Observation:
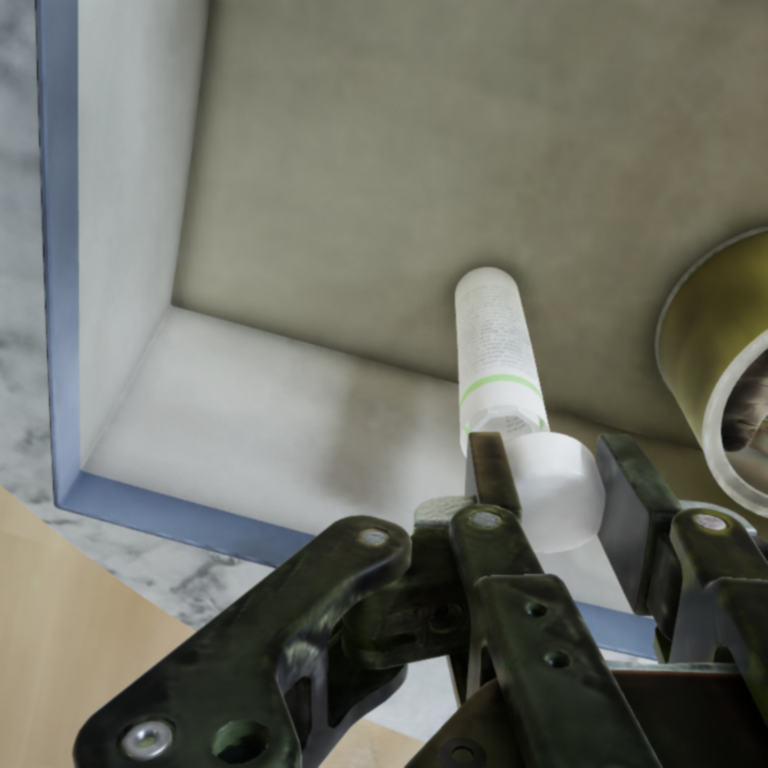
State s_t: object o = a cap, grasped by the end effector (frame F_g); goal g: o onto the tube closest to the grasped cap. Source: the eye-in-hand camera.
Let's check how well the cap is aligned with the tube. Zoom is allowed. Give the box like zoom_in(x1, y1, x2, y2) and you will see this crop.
zoom_in(380, 300, 660, 580)
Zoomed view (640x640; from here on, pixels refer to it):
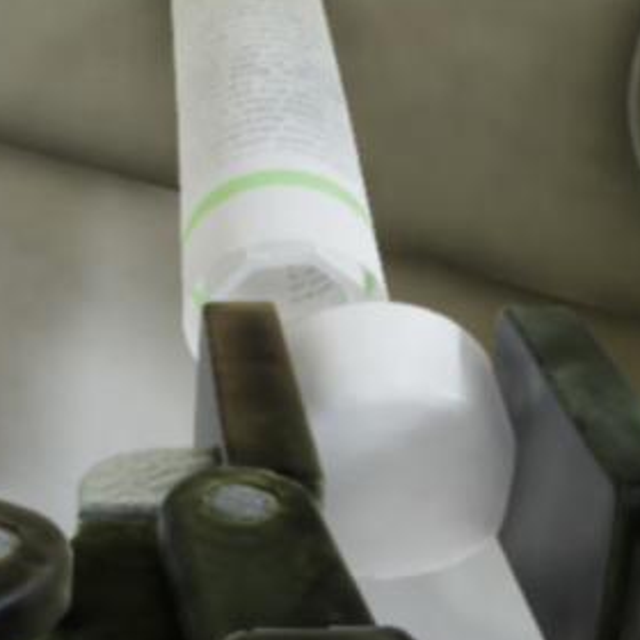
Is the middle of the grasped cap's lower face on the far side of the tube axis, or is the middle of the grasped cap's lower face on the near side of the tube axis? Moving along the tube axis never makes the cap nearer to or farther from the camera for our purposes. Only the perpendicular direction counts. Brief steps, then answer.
Leading end at [371, 399], tube at [286, 322]
Gap along the axis ≈ 26.7 mm
Pushed straight on, it lands at [342, 255]
Its miss has a component of 57.2 px to the near side
Scale that way ≈ 7.24 px/mm
Offset = 57.2 / 7.24 = 7.9 mm
Answer: Near side
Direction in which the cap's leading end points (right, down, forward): [0.05, -0.49, 0.87]
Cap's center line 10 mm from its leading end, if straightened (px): [384, 464]
